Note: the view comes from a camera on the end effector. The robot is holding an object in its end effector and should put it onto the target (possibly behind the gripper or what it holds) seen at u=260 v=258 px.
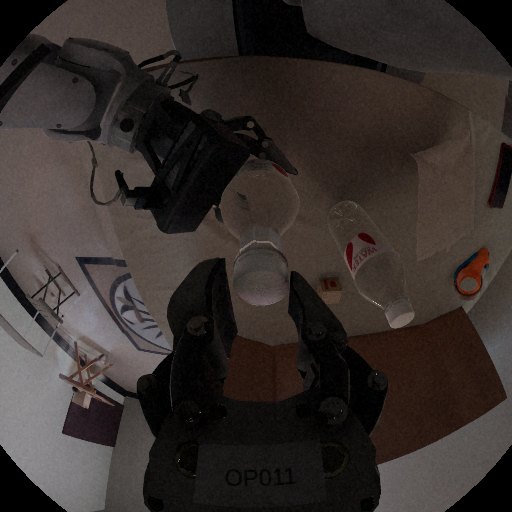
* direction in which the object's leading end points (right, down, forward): [0.01, -0.66, 0.75]
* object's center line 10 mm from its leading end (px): [260, 278]
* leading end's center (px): [260, 266]
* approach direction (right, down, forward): [0.02, -0.63, 0.77]
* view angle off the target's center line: 40 deg
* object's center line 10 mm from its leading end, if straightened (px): [260, 277]
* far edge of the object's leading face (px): [260, 284]
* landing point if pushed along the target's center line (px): [260, 264]
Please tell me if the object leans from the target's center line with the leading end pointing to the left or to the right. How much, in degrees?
0 deg
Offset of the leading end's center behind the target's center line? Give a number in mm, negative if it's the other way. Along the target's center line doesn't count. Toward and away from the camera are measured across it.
4.9
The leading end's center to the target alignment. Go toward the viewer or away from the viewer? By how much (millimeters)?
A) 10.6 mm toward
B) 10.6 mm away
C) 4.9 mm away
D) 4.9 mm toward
D
